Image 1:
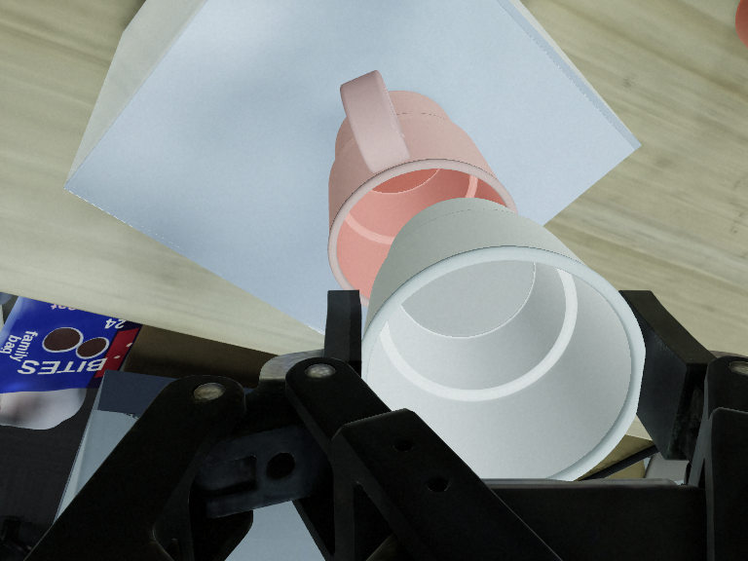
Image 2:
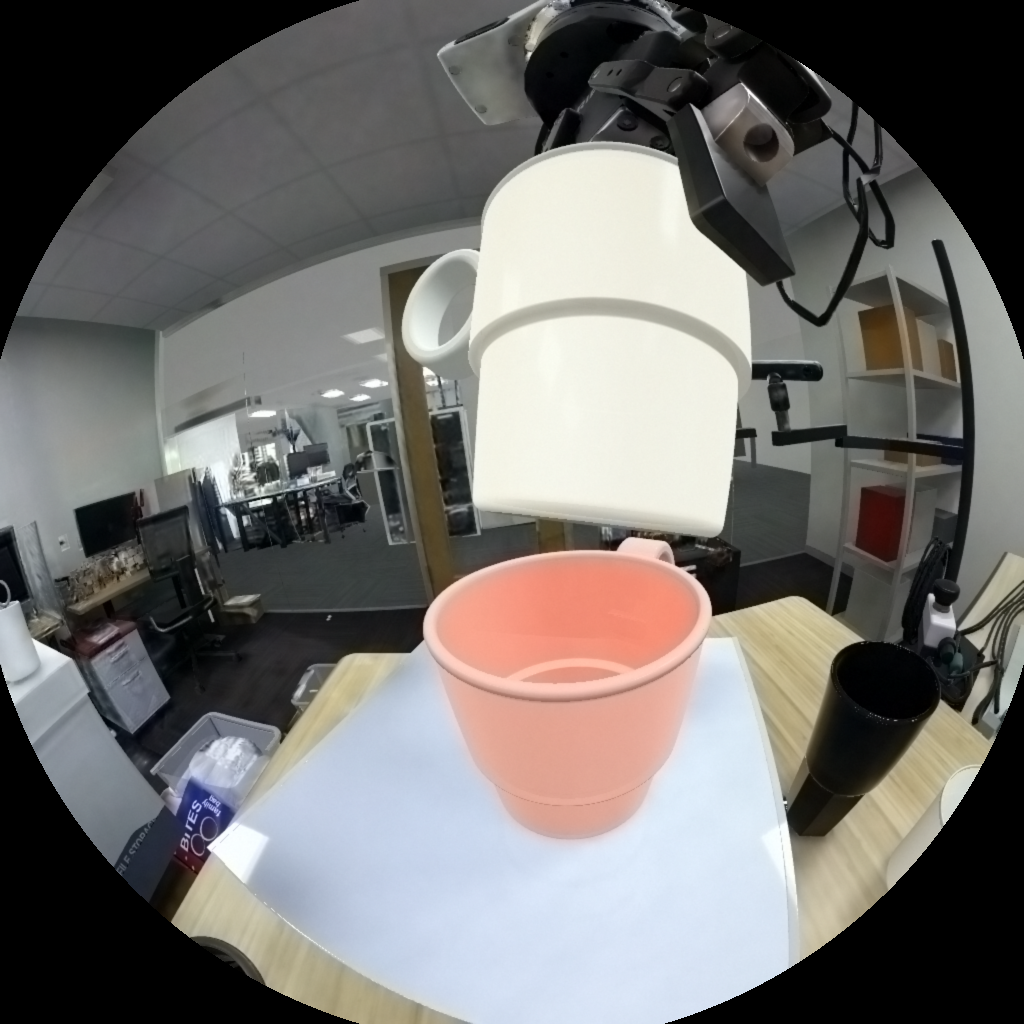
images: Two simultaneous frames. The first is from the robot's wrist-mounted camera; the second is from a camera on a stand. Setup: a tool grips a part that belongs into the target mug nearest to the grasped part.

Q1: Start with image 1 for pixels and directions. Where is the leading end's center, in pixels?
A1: [462, 271]

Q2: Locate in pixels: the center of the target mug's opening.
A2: [425, 246]

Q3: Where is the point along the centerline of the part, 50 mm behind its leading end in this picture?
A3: [488, 350]

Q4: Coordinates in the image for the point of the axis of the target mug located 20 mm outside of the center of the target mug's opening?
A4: [437, 287]

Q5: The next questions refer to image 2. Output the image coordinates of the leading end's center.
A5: [596, 524]

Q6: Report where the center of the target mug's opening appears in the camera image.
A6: [565, 597]

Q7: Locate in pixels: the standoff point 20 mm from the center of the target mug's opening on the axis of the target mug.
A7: [558, 507]

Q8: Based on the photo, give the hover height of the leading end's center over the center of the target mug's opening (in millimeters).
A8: 17.3 mm

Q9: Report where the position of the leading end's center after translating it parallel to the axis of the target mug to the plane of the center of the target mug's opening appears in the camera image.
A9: [599, 606]

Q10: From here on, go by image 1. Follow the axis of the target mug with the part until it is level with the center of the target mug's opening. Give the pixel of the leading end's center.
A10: [450, 237]

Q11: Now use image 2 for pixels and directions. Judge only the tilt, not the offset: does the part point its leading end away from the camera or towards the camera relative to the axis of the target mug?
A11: Towards

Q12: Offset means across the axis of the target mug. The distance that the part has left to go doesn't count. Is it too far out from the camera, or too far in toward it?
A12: Too far in toward the camera, 5.1 mm.

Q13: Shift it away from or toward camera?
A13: Away

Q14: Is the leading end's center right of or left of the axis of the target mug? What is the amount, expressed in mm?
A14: Right, 7.1 mm

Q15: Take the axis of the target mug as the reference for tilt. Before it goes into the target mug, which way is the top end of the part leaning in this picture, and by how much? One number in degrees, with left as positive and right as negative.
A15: -11°

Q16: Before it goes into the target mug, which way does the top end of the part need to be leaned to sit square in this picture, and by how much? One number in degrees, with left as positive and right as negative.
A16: 11°
